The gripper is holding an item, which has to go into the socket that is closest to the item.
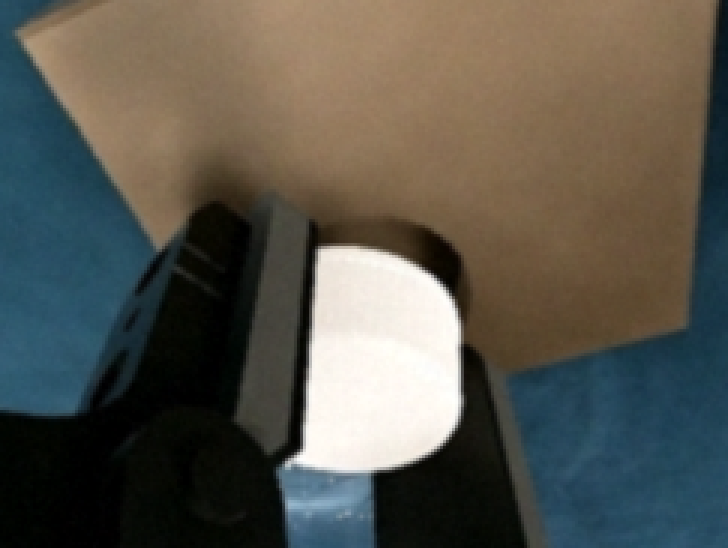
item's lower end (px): [347, 332]
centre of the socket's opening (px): [367, 309]
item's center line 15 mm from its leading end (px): [340, 417]
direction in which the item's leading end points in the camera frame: [0.08, -0.78, 0.62]
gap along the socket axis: 9.2 mm
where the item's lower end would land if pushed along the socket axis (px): [344, 294]
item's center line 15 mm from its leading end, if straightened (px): [353, 408]
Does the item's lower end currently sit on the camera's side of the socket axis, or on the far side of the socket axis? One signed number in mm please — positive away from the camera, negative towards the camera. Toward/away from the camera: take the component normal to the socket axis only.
-3.4
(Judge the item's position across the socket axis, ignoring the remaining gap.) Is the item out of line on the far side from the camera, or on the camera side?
On the camera side, 3.4 mm.
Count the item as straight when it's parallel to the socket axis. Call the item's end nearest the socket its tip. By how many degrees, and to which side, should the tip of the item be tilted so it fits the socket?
7° to the left
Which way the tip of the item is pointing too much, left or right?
It points too much to the right.
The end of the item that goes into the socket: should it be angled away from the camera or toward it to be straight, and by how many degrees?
Away from the camera, 7°
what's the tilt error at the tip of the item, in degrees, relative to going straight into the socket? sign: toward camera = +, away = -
+7°
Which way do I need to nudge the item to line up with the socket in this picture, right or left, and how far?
Right, 3.4 mm
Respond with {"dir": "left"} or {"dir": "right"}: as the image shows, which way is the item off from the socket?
{"dir": "left"}
